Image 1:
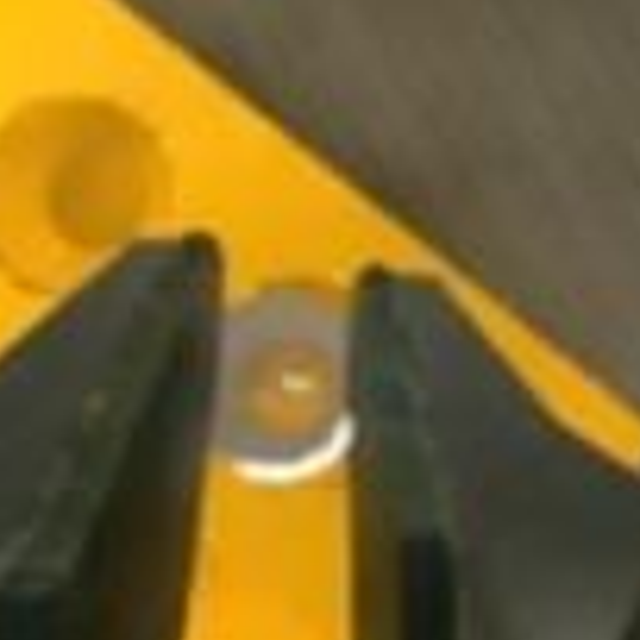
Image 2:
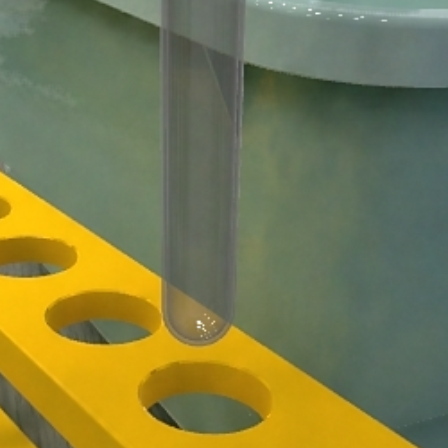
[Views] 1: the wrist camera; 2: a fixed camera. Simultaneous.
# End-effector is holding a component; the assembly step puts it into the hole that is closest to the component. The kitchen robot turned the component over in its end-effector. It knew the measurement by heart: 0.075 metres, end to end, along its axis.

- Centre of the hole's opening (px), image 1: (306, 381)
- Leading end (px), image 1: (291, 388)
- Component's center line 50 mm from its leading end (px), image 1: (283, 385)
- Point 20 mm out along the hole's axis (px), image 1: (320, 398)
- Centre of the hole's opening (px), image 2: (206, 394)
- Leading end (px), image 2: (197, 343)
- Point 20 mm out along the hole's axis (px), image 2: (215, 283)
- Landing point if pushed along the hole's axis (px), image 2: (194, 391)
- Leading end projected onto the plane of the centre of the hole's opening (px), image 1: (286, 380)
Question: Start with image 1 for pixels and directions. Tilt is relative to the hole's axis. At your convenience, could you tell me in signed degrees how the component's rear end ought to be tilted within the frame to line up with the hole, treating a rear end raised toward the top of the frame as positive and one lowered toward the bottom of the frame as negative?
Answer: -5°
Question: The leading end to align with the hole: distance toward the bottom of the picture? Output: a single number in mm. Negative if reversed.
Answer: 0
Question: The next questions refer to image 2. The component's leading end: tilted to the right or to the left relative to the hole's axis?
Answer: Right
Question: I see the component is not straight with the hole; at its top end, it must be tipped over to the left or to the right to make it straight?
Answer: It must be tipped to the right.
